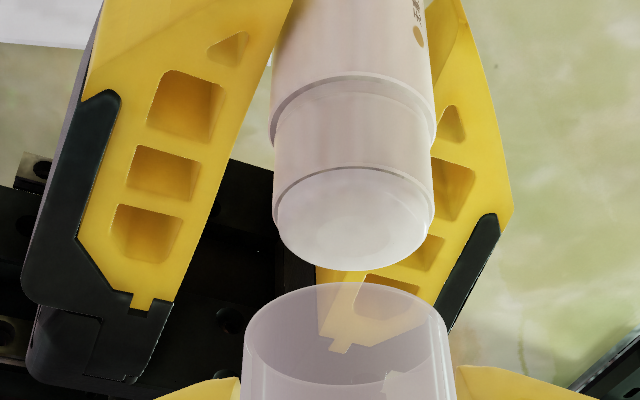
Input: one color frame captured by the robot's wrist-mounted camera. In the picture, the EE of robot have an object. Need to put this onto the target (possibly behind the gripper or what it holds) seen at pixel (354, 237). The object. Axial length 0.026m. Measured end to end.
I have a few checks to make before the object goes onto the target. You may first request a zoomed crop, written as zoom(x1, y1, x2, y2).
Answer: zoom(170, 40, 530, 400)
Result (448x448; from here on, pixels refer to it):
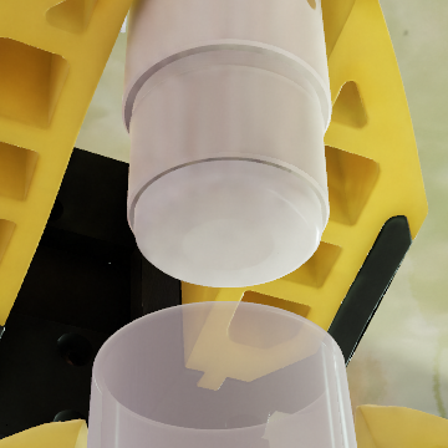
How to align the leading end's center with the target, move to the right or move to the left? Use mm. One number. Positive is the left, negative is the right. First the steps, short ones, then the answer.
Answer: Leading end at [218, 372], target at [230, 245]
Gap along the axis ≈ 14.1 mm
Pushed straight on, it lands at [215, 256]
Its miss has a component of 15.2 px to the left
Scale that way ≈ 9.14 px/mm
Offset = 15.2 / 9.14 = 1.7 mm
=> -1.7
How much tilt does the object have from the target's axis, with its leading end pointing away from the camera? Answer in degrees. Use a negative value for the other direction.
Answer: 5
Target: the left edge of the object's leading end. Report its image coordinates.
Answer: [93, 376]
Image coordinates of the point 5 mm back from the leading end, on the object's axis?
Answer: [219, 416]
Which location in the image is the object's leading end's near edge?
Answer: [214, 298]
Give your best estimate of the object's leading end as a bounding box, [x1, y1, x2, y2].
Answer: [92, 298, 343, 432]
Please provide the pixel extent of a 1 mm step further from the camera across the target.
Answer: 5.2
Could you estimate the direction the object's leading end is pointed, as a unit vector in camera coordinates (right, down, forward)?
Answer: [-0.01, -0.75, 0.66]
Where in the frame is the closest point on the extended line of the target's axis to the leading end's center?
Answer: [234, 362]
